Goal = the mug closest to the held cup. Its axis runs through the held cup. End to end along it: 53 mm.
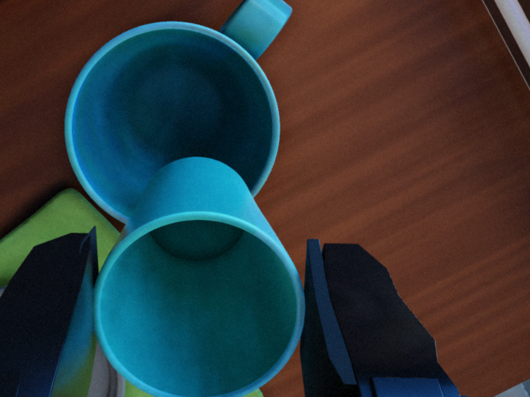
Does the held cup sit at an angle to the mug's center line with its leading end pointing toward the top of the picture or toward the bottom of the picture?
Up

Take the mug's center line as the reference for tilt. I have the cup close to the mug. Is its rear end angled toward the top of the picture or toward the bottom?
Bottom

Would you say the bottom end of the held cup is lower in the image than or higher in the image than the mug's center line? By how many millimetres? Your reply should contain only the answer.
Lower, 21 mm

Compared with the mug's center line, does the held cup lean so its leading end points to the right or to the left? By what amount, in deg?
0°

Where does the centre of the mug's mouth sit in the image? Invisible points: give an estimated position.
(171,130)

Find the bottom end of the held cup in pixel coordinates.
(196,209)

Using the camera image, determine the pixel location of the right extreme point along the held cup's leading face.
(252,209)

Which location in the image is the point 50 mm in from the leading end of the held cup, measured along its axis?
(198,304)

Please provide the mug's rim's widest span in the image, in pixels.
203 px

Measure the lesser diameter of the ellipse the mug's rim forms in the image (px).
199 px

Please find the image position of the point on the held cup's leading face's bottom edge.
(196,260)

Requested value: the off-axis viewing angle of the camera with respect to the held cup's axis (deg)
22°

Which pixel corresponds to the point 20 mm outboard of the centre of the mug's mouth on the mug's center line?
(169,143)

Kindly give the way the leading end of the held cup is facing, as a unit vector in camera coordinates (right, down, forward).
[0.00, -0.23, 0.97]

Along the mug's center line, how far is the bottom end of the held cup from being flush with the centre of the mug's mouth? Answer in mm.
Unclear when looking along the axis: probably 0 to 10 mm. A look from the side would help.

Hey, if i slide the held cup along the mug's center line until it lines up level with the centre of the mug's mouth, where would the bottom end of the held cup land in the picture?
(196,205)
